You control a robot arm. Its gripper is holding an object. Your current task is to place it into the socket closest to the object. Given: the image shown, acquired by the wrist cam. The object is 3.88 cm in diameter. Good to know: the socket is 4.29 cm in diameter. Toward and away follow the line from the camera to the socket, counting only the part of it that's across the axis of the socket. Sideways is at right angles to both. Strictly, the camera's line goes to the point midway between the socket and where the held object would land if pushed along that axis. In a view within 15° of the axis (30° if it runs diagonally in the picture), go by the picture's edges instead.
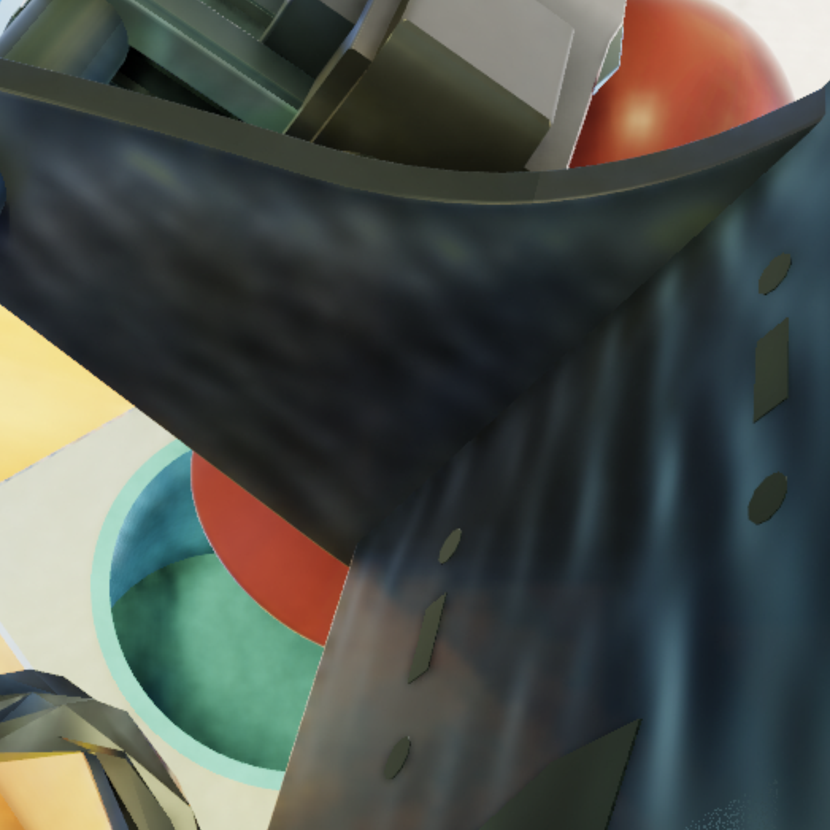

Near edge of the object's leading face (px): (290, 634)
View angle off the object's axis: 49°
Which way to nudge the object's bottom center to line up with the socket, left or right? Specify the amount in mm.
Left, 1.2 mm
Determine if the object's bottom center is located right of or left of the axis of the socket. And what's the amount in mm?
Right, 1.2 mm
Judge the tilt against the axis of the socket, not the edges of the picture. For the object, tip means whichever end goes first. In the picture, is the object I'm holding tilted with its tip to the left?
Yes
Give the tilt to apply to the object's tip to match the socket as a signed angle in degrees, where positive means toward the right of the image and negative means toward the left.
+7°
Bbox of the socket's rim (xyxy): [110, 428, 467, 770]
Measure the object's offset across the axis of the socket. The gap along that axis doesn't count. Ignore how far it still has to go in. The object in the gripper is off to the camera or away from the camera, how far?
Away from the camera, 5.7 mm.
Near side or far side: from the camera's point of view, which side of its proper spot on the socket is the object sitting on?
Far side
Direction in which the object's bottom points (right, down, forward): [-0.48, 0.67, 0.56]
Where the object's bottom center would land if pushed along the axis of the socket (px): (323, 555)
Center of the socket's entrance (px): (293, 588)
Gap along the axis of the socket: 10.0 mm
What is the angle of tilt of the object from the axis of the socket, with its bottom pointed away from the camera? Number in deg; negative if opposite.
-20
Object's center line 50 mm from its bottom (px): (589, 206)
